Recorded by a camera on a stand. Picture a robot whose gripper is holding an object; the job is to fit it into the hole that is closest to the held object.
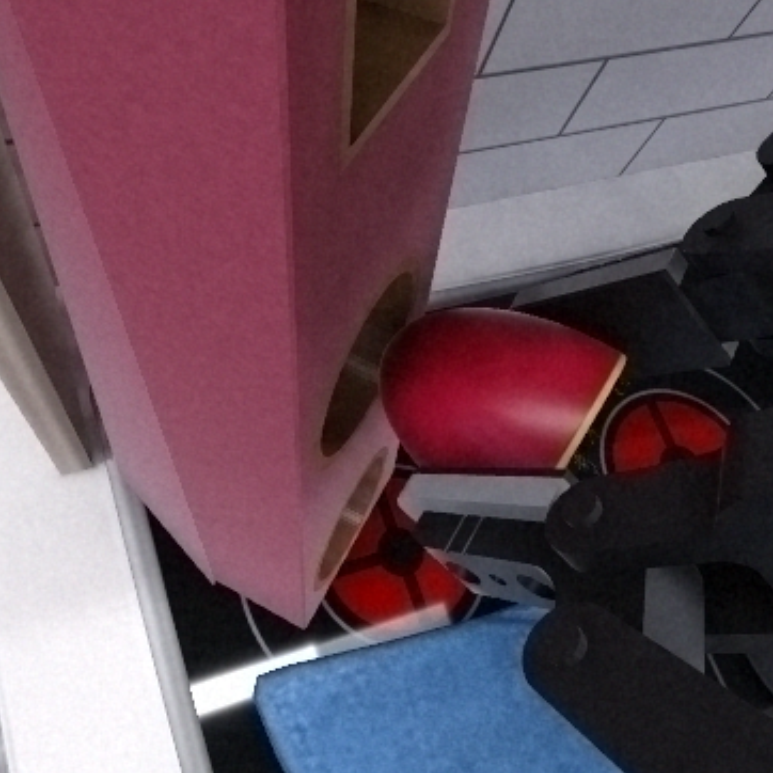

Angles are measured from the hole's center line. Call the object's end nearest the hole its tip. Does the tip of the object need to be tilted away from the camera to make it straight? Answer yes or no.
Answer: no

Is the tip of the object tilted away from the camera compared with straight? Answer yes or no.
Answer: yes

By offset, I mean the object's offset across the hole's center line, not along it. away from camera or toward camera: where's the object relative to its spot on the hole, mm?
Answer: away from camera, 5.8 mm

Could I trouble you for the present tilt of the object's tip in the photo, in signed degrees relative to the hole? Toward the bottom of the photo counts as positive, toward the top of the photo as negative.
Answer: -5°
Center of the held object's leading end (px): x=387, y=347
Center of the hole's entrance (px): x=369, y=366
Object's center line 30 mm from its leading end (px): x=523, y=423
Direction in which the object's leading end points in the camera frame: [-0.82, -0.50, 0.28]
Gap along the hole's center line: 0.6 mm
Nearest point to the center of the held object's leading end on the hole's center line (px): x=371, y=367
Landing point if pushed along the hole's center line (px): x=384, y=346
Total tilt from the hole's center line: 6 degrees
